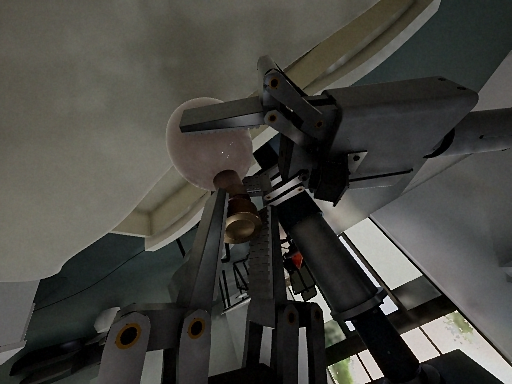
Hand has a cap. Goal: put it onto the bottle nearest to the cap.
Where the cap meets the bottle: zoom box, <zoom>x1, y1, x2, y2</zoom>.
<zoom>200, 150, 300, 250</zoom>
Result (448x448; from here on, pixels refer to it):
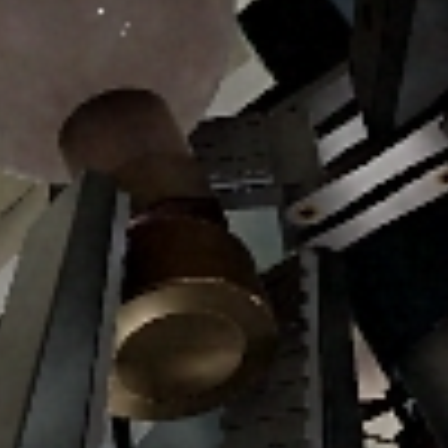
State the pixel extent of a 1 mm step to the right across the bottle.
6.0
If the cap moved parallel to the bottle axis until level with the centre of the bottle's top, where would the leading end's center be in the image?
(146, 242)
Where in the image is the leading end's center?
(165, 288)
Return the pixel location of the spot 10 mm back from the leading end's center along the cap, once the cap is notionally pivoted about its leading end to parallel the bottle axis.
(187, 342)
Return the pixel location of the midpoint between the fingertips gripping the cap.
(185, 260)
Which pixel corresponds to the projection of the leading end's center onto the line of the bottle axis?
(184, 286)
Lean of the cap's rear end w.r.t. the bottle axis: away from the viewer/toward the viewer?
Toward
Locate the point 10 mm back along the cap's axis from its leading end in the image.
(175, 335)
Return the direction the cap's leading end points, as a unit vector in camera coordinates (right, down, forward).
[-0.24, -0.58, 0.78]
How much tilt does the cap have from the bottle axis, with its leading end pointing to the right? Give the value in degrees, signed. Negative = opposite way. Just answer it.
7
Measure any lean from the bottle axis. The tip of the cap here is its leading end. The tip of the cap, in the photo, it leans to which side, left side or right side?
right
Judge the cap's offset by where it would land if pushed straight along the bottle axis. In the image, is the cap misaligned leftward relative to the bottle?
Yes
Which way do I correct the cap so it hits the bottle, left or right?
right
